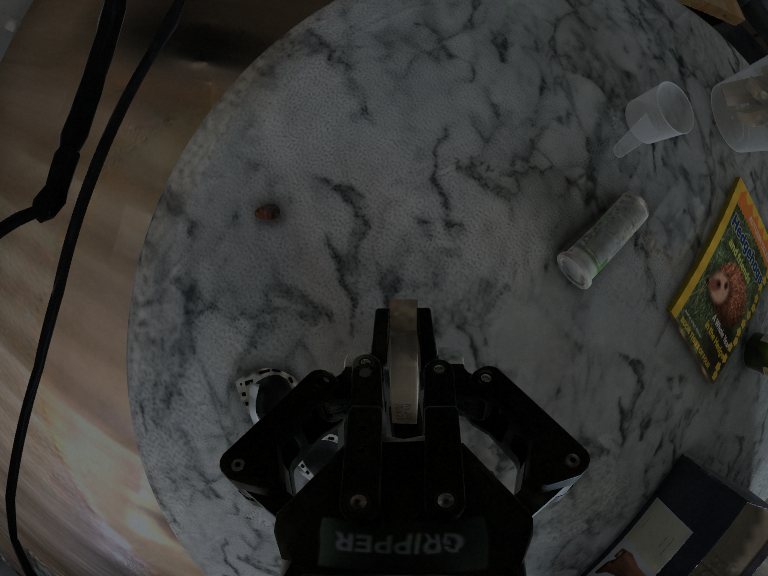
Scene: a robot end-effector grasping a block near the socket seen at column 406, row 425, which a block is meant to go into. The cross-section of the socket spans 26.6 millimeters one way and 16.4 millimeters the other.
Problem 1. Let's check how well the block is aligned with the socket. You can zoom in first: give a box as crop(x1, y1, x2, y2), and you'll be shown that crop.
crop(270, 260, 490, 480)
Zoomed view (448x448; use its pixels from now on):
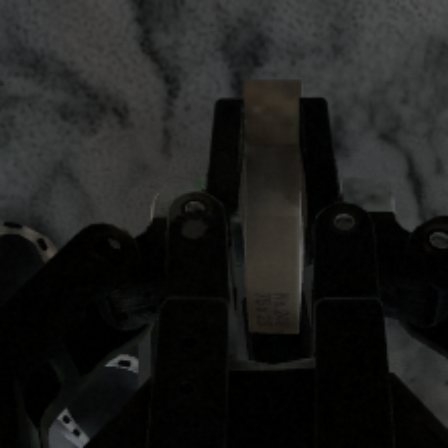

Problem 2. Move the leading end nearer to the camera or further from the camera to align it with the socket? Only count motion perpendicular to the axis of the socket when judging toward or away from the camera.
nearer

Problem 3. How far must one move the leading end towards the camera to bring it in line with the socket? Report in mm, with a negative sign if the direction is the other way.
10.7

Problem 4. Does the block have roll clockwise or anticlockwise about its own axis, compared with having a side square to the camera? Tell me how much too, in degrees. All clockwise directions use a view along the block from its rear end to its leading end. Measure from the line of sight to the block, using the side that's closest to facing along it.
clockwise, 7 deg

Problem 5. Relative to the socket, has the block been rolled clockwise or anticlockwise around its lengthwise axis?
clockwise

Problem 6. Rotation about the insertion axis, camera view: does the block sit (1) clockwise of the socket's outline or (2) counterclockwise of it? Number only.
1

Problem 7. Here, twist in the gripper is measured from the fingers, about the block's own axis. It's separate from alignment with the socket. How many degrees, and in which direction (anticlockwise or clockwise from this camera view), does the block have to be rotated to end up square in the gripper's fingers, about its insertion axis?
4°, anticlockwise

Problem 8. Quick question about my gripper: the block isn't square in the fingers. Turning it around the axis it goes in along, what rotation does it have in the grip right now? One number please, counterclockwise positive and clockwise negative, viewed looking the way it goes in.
-4°

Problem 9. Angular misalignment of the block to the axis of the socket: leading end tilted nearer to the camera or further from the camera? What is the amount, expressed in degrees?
nearer, 1 deg

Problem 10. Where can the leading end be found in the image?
(276, 301)

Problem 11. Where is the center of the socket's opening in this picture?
(278, 336)

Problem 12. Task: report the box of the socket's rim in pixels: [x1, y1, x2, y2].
[247, 297, 312, 376]

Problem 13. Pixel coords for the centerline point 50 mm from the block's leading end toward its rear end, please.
(266, 187)

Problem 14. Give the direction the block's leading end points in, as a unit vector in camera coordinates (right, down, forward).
[0.09, 0.82, 0.56]

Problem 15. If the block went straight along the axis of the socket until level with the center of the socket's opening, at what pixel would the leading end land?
(277, 307)
